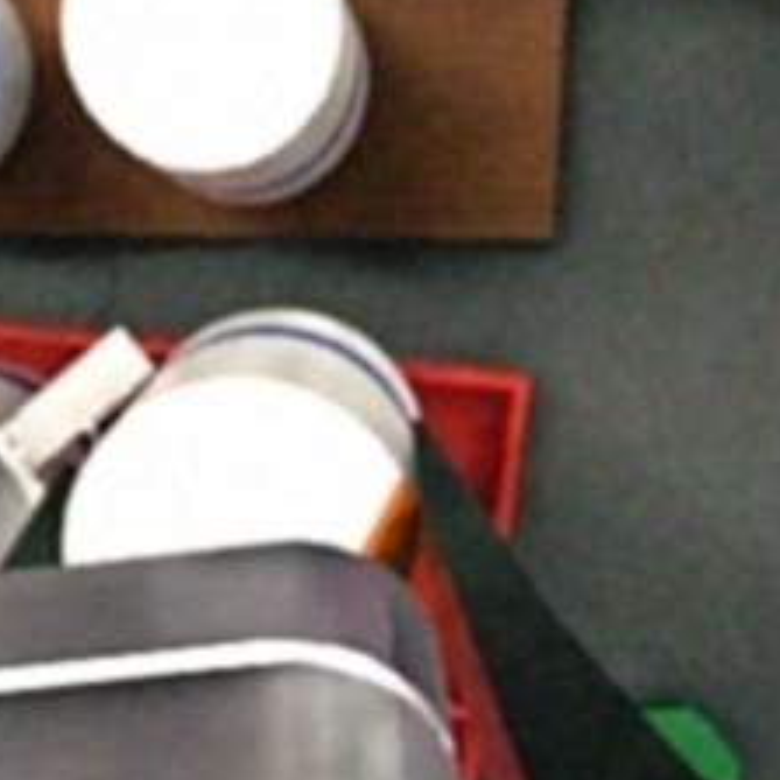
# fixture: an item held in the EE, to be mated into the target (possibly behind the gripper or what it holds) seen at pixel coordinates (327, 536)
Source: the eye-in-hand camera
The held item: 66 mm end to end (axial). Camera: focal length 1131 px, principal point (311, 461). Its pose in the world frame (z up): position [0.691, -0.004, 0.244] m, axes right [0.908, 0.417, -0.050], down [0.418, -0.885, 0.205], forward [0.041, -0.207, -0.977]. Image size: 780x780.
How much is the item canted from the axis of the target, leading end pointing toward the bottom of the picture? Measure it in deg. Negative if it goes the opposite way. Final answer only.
1

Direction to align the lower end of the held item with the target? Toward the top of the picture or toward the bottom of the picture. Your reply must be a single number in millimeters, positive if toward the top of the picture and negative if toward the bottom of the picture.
-28.9

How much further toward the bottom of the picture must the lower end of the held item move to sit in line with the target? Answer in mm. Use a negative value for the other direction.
28.9

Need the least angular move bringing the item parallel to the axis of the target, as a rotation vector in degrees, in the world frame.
[1, 0, 0]

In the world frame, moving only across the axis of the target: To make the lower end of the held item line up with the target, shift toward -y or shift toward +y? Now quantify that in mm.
-y, 23.3 mm

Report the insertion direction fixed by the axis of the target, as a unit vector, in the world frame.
[0.00, 0.00, -1.00]

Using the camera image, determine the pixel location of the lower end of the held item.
(279, 455)

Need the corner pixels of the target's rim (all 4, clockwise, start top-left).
(174, 355), (515, 389), (473, 708), (152, 673)

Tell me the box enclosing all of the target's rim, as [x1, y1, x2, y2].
[152, 355, 515, 708]

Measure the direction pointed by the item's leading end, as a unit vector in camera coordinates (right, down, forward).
[0.04, -0.20, 0.98]

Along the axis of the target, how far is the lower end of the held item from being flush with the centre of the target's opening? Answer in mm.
Unclear from this far: probably 28 to 55 mm. A closer look would settle it.

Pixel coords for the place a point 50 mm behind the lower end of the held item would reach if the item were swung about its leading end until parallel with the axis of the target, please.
(250, 528)

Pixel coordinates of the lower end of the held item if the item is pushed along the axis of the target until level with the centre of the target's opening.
(296, 410)
